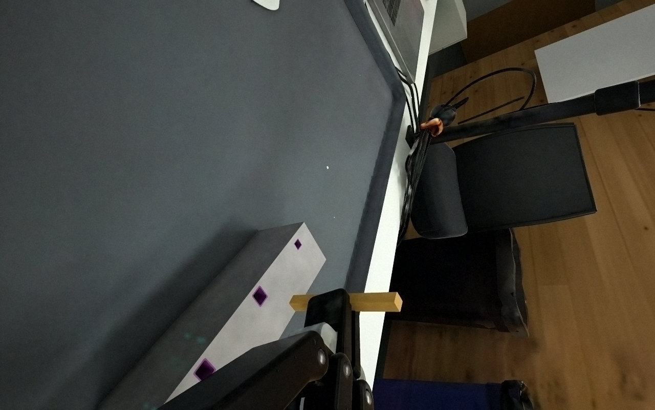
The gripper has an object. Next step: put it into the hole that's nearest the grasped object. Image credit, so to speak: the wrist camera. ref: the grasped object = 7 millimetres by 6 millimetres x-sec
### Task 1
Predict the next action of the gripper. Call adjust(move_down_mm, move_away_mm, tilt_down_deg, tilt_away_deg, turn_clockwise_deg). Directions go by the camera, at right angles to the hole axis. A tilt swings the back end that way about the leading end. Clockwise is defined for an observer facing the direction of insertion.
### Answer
adjust(-4.1, 1.6, 0, 0, 5)
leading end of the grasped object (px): [294, 303]
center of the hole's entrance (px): [260, 296]
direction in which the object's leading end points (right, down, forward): [-0.80, 0.18, 0.57]
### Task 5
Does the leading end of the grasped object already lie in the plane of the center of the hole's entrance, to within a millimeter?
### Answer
no
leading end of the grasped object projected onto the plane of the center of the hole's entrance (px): [257, 303]
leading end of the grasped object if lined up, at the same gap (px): [296, 295]
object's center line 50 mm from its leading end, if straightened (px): [373, 302]
